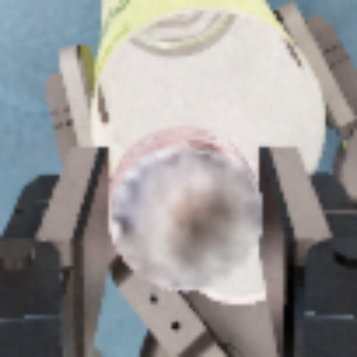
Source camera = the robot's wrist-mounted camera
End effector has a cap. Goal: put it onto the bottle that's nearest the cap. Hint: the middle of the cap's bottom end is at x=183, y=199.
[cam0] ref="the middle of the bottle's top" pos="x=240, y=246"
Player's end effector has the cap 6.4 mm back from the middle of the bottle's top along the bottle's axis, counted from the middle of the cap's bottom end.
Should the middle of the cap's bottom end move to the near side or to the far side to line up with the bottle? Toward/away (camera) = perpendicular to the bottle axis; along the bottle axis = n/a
Far side
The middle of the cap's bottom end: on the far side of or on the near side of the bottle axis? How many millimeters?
Near side, 14 mm
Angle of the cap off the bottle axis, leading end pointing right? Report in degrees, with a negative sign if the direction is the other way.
1
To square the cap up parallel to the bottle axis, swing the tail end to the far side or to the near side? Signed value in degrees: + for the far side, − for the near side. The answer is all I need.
5
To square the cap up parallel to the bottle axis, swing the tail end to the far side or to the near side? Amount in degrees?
Far side, 5°
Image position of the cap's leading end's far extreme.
x=190, y=272
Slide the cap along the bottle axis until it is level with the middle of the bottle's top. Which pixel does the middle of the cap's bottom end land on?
x=183, y=184
